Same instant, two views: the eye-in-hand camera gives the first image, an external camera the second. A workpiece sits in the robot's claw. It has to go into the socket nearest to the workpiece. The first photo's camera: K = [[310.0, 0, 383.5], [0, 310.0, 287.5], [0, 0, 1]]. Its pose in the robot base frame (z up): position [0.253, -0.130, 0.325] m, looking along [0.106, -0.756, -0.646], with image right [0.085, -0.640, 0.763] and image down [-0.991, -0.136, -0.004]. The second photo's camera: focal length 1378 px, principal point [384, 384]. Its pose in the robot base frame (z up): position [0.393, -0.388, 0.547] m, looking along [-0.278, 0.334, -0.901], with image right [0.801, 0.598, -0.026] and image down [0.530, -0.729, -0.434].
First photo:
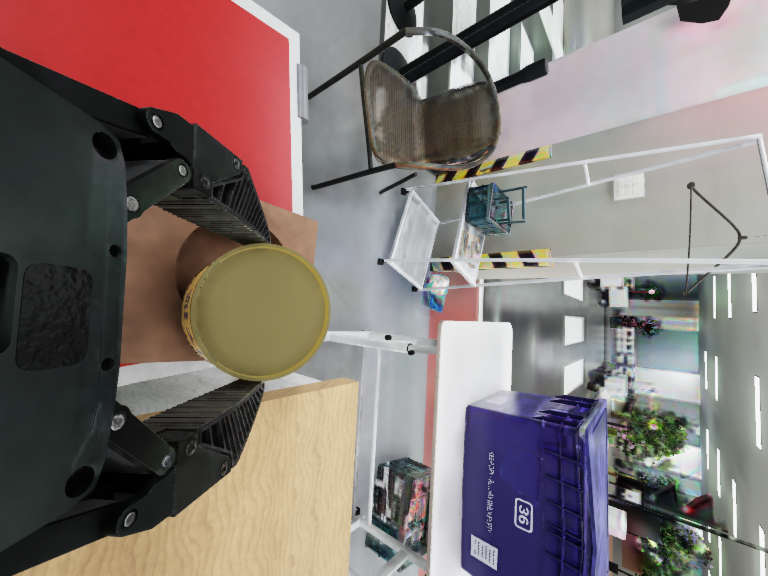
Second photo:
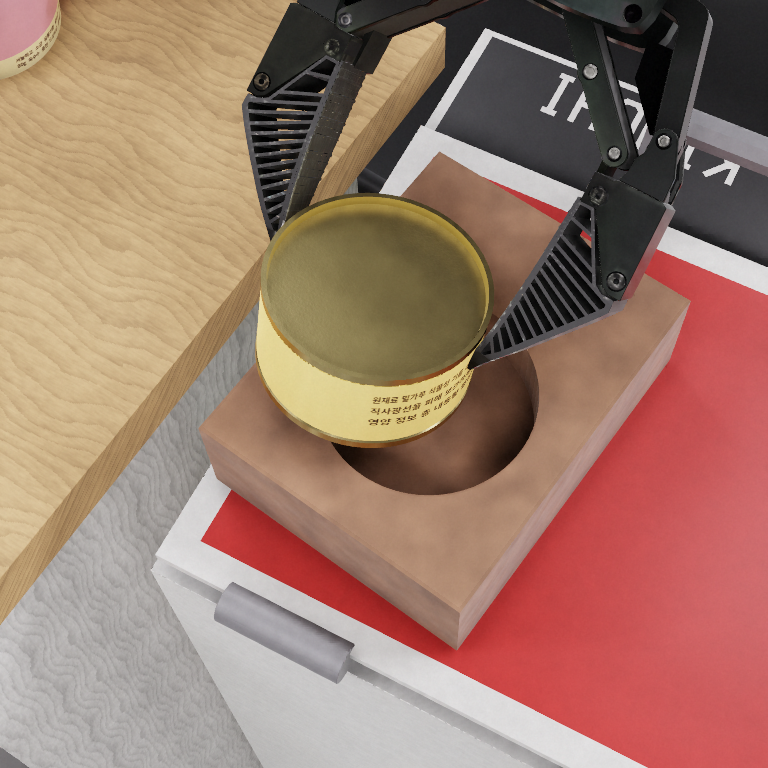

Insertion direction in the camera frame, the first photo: [-0.76, 0.00, 0.65]
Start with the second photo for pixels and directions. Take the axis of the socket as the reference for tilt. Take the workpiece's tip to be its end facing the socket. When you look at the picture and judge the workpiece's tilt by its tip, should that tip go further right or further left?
The tip should go further right.
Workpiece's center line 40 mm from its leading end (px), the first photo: [270, 311]
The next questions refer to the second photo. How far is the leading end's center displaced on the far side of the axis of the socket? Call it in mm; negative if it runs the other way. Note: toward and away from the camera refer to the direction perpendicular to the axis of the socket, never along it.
11.3
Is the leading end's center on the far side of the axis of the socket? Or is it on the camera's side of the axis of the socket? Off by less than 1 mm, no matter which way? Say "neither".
Far side
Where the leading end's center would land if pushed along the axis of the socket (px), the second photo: [365, 364]
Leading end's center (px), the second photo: [364, 353]
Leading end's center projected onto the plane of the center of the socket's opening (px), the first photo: [243, 311]
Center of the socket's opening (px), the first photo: [241, 274]
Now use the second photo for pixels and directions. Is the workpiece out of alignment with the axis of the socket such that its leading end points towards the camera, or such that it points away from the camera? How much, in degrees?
Towards, 7°
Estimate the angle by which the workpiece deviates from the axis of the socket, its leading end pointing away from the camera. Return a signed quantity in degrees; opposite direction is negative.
-7
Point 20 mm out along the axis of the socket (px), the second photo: [428, 365]
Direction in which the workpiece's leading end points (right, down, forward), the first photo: [-0.63, 0.07, 0.78]
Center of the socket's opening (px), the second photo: [428, 391]
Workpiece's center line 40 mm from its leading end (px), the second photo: [378, 282]
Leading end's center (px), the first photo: [249, 311]
